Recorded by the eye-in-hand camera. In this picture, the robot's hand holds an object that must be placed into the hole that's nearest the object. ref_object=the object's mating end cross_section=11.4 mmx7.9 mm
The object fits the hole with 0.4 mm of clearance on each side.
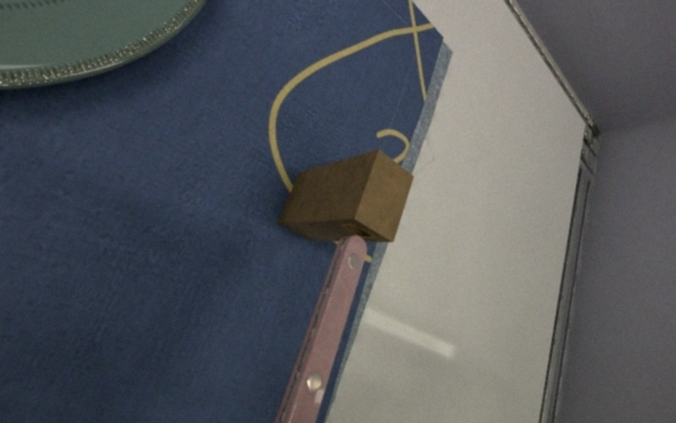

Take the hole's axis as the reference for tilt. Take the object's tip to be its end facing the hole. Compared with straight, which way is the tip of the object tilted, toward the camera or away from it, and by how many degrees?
Away from the camera, 11°

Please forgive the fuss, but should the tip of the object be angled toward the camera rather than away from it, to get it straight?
Yes

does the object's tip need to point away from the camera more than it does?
no

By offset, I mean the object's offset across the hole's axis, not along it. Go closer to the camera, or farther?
Farther.
